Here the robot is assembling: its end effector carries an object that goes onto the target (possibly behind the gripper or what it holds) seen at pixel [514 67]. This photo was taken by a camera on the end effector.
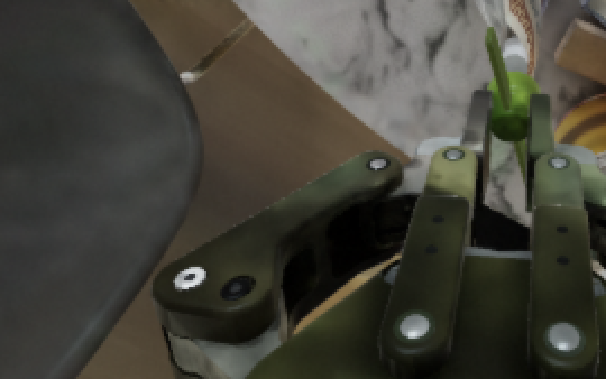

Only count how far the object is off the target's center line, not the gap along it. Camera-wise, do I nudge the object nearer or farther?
nearer
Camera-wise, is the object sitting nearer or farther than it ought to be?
farther
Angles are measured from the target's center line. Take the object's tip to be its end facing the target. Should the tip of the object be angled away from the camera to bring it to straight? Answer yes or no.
yes
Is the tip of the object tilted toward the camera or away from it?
toward
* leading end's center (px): [514, 88]
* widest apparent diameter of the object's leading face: 50 px
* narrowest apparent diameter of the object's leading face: 39 px
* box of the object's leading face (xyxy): [489, 68, 539, 107]
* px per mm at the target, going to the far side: 2.6
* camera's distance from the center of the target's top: 20.7 cm
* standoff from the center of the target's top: 7.5 mm
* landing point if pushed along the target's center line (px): [514, 78]
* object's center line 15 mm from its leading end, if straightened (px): [512, 110]
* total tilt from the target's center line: 11°
